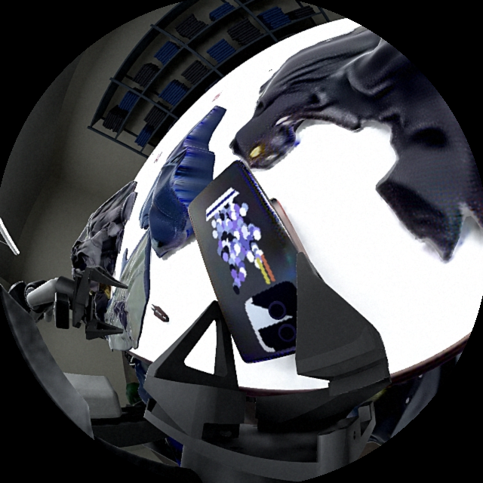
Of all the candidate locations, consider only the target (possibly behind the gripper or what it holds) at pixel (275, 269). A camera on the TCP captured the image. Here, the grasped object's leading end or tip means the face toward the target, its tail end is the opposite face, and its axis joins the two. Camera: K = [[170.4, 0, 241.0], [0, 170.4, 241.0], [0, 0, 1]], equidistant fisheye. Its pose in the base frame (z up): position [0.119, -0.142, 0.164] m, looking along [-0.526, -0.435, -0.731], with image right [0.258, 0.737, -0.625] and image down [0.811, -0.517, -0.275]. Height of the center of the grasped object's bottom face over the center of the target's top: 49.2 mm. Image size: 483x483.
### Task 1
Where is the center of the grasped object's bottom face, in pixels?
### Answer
(247, 256)
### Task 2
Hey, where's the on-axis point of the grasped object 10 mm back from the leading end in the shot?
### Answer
(240, 255)
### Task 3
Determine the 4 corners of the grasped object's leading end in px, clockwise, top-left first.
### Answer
(192, 208), (244, 160), (339, 333), (249, 360)
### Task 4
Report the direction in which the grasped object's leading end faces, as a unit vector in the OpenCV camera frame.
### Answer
[0.56, 0.13, 0.82]
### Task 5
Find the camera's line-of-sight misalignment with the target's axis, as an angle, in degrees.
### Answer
29 degrees
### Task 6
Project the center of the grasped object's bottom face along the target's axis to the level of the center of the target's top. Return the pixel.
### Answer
(276, 266)
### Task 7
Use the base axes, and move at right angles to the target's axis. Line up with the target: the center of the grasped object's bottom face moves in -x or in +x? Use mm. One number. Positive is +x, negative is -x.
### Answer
2
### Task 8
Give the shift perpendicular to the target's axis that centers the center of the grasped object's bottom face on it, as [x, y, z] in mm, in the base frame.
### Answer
[2.2, -2.3, 0.0]
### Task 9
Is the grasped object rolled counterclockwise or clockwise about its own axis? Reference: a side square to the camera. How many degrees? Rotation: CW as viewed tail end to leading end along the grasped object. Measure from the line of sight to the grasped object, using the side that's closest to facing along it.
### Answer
counterclockwise, 34 degrees
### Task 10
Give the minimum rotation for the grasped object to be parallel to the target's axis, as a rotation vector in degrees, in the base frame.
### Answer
[1, -11, 0]
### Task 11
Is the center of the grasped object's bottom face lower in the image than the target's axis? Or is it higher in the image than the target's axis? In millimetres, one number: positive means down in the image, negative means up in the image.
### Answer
-3
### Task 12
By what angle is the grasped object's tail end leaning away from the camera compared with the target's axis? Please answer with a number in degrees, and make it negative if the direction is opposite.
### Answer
-8
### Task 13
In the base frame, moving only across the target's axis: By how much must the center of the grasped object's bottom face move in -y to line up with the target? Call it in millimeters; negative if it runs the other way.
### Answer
2
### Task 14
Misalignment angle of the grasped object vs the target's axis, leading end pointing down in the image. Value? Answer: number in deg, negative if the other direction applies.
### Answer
-7
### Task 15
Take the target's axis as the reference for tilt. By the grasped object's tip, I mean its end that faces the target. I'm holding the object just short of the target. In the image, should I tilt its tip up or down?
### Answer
Down
